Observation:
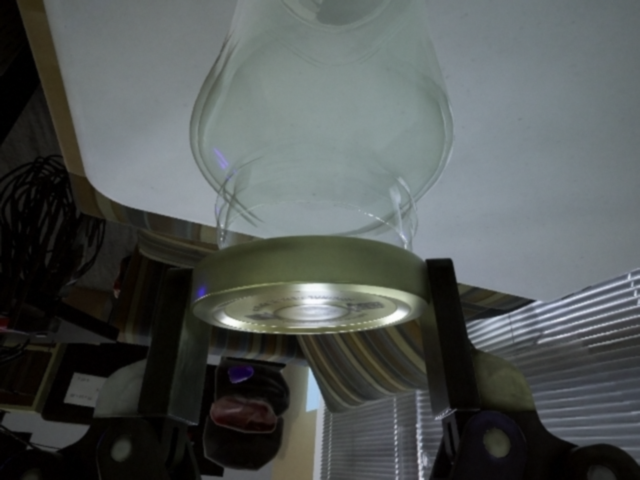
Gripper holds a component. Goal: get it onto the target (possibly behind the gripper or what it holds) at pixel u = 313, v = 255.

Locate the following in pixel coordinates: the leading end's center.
[311, 278]

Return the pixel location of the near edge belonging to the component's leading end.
[316, 233]

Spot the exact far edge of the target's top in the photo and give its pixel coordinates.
[310, 293]

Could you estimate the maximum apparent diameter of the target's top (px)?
197

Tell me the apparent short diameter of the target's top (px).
94

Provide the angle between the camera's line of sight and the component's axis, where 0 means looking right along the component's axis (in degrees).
73

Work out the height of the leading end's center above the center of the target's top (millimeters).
6.2

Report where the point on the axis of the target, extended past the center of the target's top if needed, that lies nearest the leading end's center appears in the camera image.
[312, 275]

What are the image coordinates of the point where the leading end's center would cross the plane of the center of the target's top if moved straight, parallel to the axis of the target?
[312, 259]

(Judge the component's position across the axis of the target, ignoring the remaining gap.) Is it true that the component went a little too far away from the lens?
Yes

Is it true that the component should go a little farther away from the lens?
No

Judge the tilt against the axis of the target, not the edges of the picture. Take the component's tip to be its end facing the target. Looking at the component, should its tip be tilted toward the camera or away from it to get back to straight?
away

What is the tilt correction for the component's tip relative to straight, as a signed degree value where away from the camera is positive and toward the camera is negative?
+7°

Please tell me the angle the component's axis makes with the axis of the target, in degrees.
9
